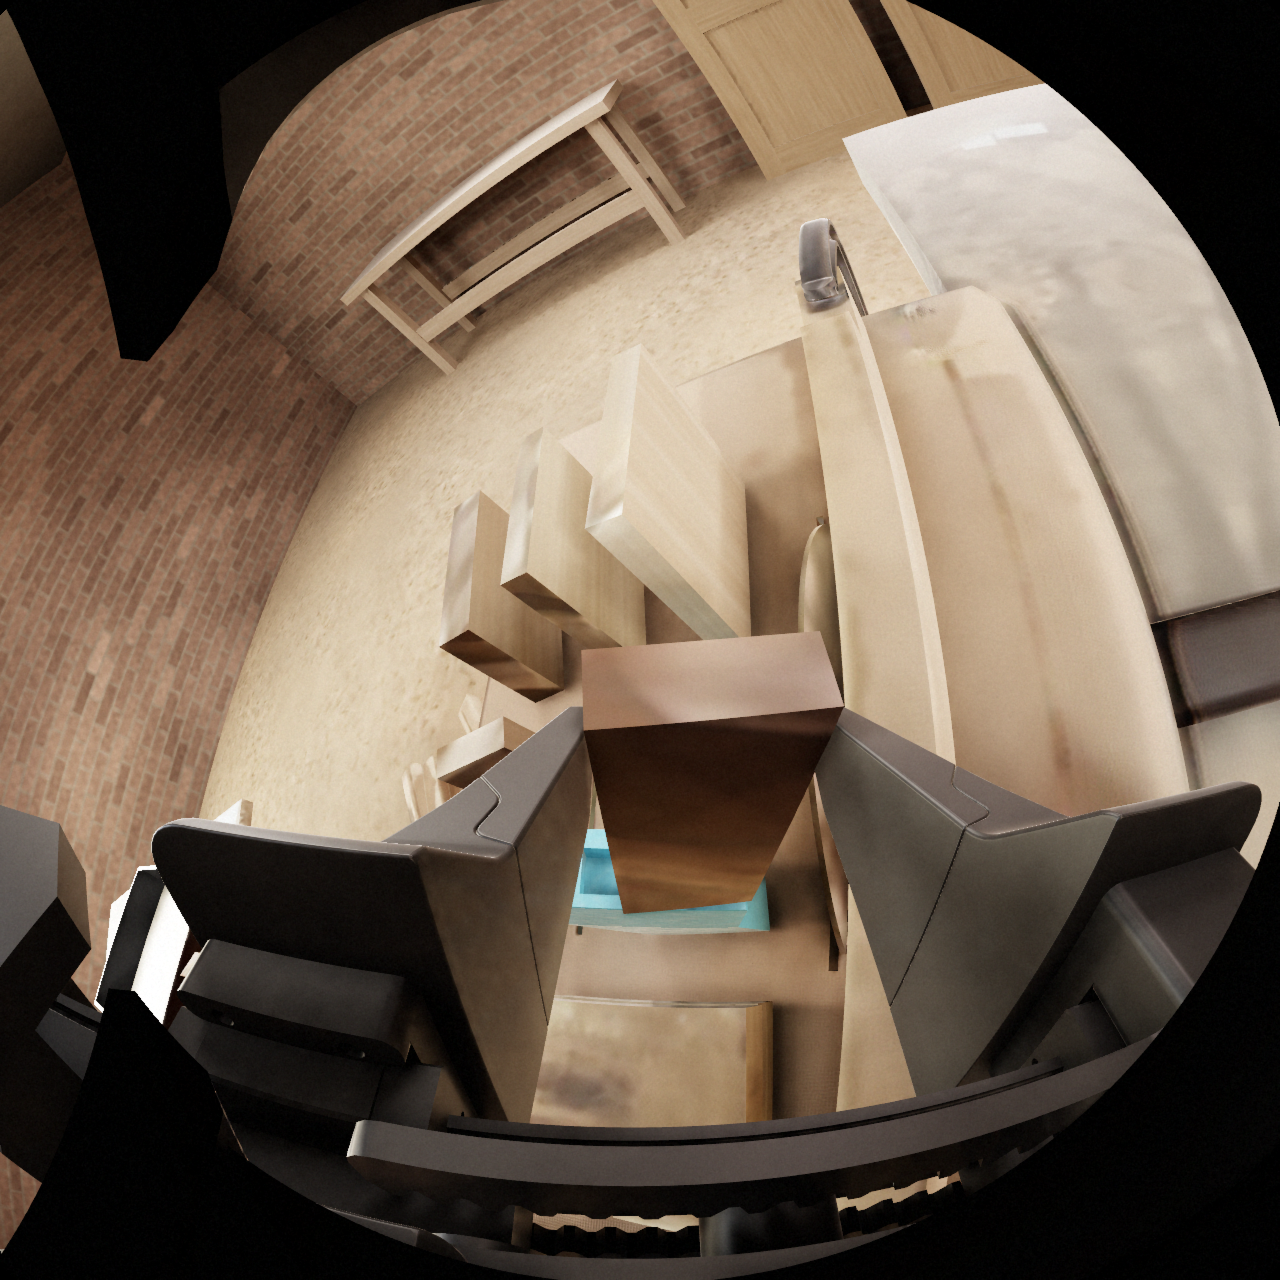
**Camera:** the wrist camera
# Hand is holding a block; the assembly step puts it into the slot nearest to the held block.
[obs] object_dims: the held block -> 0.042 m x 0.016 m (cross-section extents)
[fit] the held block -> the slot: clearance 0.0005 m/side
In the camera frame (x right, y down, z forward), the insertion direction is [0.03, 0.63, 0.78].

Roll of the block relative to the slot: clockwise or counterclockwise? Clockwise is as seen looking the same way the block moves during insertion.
Counterclockwise
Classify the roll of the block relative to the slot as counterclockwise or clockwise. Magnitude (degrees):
Counterclockwise, 6 degrees
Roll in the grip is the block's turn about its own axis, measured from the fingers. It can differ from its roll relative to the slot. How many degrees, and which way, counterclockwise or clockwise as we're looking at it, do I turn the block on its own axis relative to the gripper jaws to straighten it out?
4 degrees clockwise
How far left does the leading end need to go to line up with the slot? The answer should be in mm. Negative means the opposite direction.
+14.0
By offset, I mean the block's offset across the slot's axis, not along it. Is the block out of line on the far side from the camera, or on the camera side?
On the camera side, 5.7 mm.
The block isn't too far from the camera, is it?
No, it isn't.
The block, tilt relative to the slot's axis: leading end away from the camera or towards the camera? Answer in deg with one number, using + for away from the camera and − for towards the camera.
-1
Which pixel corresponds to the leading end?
[685, 885]
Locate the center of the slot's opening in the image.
[643, 872]
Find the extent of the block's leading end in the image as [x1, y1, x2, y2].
[620, 856, 751, 914]
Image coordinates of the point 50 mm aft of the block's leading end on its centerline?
[692, 831]
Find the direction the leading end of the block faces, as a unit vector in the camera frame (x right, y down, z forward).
[0.03, 0.63, 0.77]
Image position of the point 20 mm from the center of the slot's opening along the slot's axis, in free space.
[642, 854]
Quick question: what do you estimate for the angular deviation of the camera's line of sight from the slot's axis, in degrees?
17 degrees
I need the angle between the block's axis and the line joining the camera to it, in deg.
17 degrees
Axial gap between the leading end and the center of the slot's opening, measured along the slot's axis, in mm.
4.8 mm
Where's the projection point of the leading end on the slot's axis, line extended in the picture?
[643, 868]
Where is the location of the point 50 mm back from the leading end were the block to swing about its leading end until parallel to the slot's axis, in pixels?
[692, 833]
